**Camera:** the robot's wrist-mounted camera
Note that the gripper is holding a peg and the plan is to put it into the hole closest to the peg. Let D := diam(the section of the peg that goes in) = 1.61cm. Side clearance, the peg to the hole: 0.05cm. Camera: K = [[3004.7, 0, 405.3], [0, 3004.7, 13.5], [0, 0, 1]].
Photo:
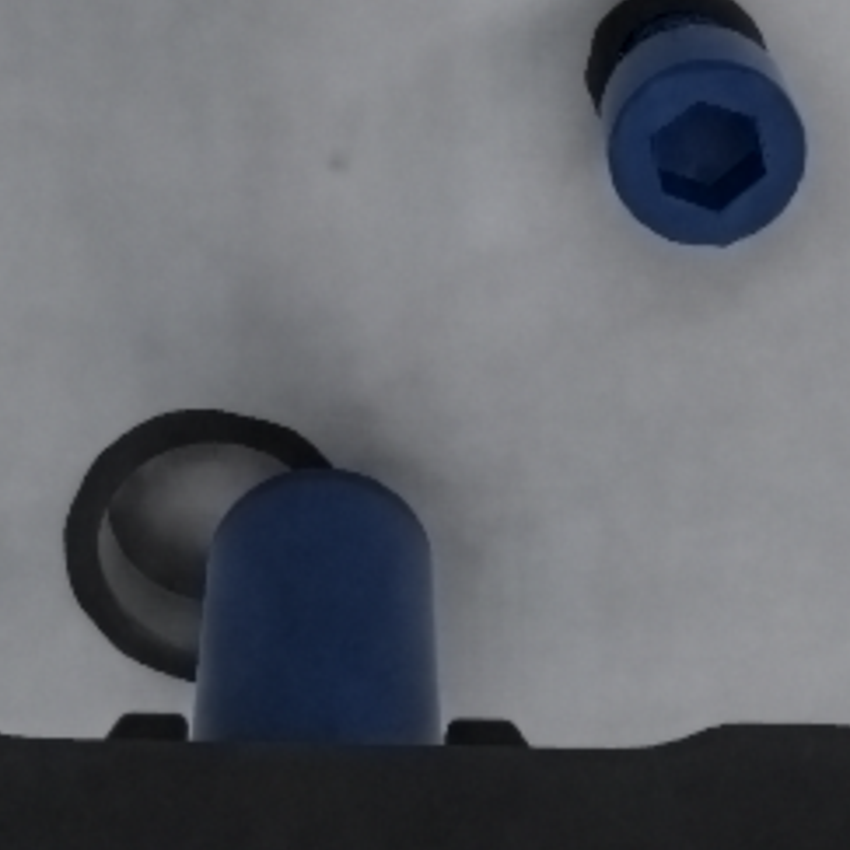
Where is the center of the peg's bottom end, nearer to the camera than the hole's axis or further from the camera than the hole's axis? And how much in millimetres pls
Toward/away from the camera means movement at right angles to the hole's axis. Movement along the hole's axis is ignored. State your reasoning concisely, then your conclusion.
Leading end at (320, 565), hole at (215, 549)
Gap along the axis ≈ 5.3 mm
Pushed straight in, it lands at (321, 532)
Its miss has a component of 23.2 px nearer to the camera
Scale that way ≈ 12.39 px/mm
Offset = 23.2 / 12.39 = 1.9 mm
Answer: Nearer, 1.9 mm
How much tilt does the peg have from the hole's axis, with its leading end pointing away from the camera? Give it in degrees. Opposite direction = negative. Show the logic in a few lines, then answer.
Leading end at (320, 565)
20 mm back along its center line: (317, 711)
If it were straight, that would be at (317, 708)
The difference has a component of 3.7 px further from the camera
At about 13.69 px/mm, that's 3.7 / 13.69 = 0.3 mm
Its back end leans asin(0.3 / 20) = 1° that way, so its leading end points nearer to the camera
Answer: -1
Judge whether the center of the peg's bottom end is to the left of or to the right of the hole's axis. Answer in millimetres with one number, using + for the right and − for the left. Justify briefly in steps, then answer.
Leading end at (320, 565), hole at (215, 549)
Gap along the axis ≈ 5.3 mm
Pushed straight in, it lands at (321, 532)
Its miss has a component of 105.2 px to the right
Scale that way ≈ 13.66 px/mm
Offset = 105.2 / 13.66 = 7.7 mm
Answer: +7.7
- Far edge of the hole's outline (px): (209, 654)
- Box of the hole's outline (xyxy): [98, 442, 332, 654]
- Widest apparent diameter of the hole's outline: 234 px
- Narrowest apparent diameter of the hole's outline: 211 px
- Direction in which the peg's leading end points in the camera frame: [-0.02, -0.30, 0.95]
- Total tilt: 1°
